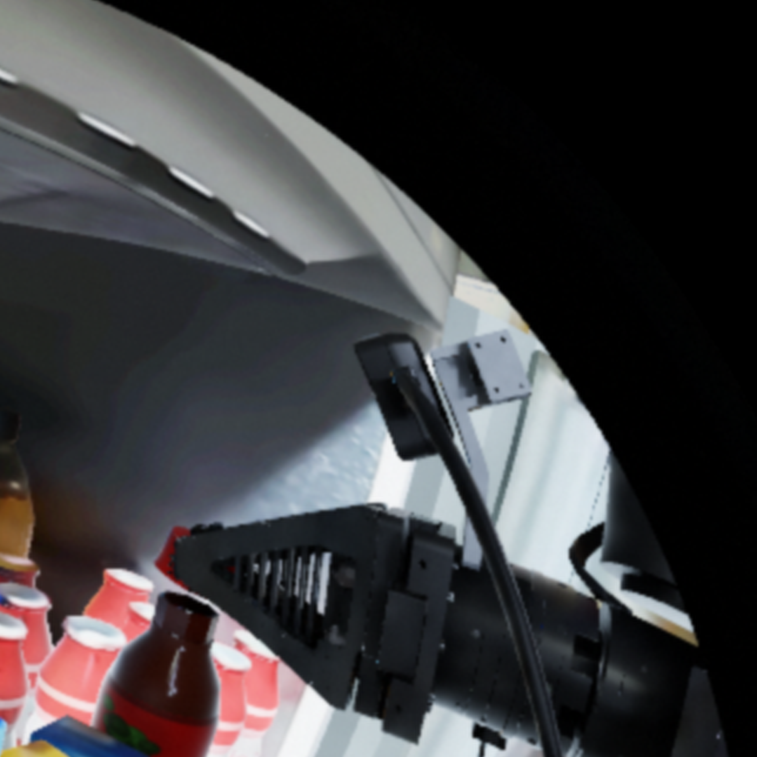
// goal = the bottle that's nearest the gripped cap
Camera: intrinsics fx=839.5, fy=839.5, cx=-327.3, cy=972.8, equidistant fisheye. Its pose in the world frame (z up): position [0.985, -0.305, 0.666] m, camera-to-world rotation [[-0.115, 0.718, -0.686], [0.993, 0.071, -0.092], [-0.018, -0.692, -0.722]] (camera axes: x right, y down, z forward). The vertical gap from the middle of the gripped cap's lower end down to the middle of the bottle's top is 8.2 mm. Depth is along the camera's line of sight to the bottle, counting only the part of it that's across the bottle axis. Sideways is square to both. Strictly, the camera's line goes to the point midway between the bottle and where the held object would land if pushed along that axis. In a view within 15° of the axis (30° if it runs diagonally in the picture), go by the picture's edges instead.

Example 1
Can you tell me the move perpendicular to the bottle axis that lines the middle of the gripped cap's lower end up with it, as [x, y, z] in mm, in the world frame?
[4.8, -0.1, 0.0]
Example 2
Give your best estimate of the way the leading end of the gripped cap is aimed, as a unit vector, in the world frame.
[-0.11, -0.14, -0.98]
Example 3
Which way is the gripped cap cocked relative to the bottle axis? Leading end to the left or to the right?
left
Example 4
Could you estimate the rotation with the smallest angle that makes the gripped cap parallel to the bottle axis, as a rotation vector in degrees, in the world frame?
[8, -6, 0]
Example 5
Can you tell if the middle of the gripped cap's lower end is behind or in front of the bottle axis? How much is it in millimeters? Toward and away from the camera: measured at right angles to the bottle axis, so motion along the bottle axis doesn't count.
Hard to tell from this view: probably between 6 mm in front and 9 mm behind. I'd look again from closer, or from another side.
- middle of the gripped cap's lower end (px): (189, 580)
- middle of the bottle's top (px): (188, 603)
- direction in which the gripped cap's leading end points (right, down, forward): [-0.11, 0.59, 0.80]
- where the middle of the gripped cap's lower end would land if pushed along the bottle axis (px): (184, 599)
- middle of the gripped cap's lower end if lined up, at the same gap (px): (194, 584)
